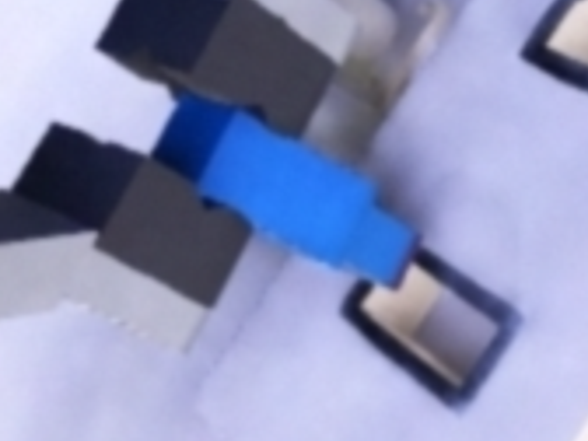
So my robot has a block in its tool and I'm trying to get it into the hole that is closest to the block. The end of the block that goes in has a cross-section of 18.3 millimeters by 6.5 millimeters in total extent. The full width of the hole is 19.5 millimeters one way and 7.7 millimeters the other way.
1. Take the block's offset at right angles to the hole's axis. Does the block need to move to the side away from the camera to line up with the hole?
No

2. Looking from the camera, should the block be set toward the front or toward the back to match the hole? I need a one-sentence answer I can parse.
It should be set toward the front.

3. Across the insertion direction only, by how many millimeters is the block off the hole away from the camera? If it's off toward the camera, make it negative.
+11 mm

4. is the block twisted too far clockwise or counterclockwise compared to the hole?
counterclockwise

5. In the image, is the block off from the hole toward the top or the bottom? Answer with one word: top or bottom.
top

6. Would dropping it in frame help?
Yes

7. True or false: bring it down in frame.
True
